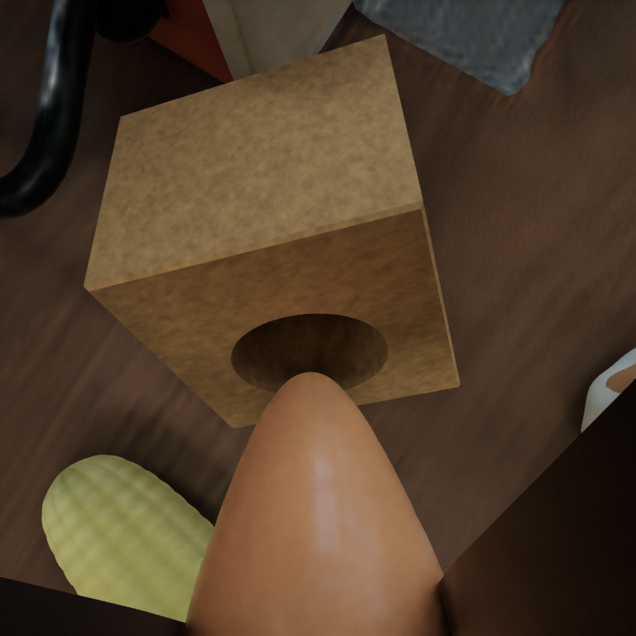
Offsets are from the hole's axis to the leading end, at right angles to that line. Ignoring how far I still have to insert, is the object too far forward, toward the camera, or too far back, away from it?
It's too far forward.
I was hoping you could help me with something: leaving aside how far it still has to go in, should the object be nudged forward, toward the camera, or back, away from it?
back
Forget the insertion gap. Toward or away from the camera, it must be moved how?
Away from the camera
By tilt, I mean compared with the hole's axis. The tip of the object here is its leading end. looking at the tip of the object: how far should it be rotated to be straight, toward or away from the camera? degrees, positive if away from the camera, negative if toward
-4°
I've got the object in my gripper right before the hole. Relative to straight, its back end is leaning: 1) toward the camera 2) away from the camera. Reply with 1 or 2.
1
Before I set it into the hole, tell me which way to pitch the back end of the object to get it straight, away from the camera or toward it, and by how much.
Away from the camera by 4°
